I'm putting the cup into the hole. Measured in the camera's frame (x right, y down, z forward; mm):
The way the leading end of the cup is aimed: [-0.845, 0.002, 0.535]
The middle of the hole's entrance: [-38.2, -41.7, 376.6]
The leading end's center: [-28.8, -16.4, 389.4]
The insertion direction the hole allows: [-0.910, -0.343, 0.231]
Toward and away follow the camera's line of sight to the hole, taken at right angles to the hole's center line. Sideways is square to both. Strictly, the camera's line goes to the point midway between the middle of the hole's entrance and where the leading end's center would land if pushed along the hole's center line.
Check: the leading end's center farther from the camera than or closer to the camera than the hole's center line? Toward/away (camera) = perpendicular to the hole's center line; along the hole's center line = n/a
farther
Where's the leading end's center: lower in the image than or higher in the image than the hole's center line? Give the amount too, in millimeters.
lower, 21.1 mm
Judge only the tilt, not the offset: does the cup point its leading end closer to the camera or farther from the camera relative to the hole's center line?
farther
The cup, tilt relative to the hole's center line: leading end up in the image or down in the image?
down
